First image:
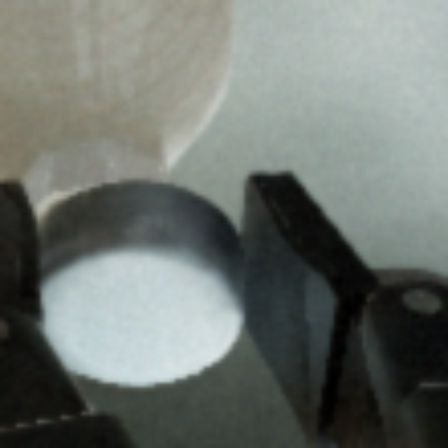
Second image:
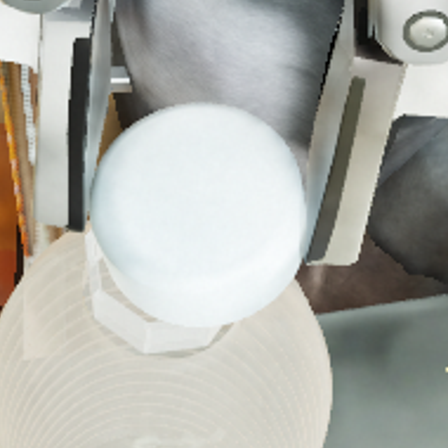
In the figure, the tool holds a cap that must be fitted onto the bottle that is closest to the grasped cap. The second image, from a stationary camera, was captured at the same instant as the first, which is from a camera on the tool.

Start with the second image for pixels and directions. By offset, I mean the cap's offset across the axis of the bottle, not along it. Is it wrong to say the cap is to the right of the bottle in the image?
No
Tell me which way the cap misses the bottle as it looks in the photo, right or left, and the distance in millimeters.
Right, 5.3 millimeters
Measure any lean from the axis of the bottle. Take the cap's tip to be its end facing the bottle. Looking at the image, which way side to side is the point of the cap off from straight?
Right
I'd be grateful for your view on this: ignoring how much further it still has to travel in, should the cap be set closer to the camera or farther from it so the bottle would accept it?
closer
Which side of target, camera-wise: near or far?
Far.
